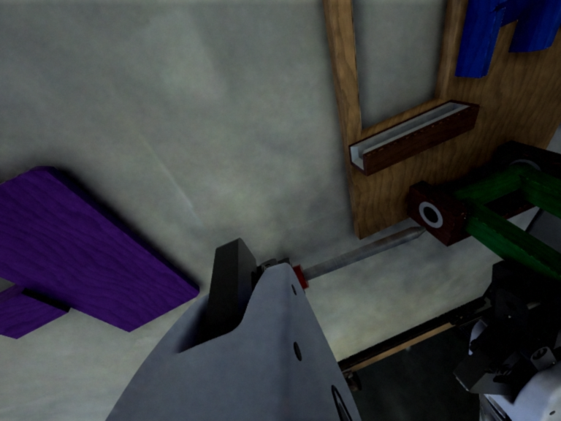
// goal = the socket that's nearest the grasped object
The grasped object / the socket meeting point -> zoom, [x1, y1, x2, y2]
[360, 180, 460, 280]
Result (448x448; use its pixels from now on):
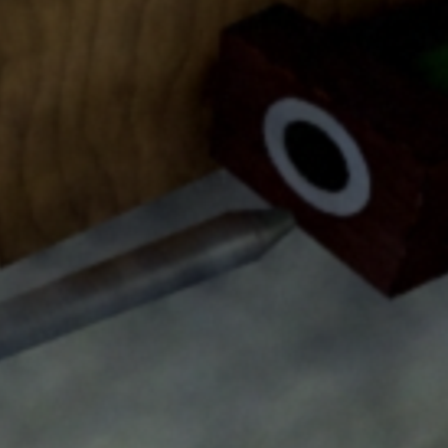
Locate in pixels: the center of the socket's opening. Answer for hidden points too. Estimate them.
[315, 156]
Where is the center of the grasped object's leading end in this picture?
[289, 217]
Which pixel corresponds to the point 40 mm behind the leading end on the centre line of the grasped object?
[57, 308]
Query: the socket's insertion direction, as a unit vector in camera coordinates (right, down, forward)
[0.91, -0.41, 0.00]
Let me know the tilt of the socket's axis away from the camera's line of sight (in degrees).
58°
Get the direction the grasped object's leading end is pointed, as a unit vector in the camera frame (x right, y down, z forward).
[0.91, -0.40, -0.12]
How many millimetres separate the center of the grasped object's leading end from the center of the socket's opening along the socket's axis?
7.8 mm
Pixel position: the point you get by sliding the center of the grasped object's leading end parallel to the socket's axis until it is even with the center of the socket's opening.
[332, 198]
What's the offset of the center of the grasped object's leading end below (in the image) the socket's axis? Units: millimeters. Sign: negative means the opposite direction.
7.1
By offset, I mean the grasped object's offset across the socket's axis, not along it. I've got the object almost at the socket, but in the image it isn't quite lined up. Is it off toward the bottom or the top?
bottom
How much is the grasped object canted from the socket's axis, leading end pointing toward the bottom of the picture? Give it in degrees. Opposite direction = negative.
3
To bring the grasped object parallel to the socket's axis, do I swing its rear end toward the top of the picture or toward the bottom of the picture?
Down
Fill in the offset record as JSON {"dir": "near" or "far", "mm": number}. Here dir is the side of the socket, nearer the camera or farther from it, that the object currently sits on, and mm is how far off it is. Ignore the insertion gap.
{"dir": "far", "mm": 2.8}
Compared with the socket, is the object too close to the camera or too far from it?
Too far
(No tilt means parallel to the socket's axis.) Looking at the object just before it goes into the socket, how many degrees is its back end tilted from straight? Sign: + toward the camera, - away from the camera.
-6°
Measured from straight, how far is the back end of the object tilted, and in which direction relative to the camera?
6°, away from the camera
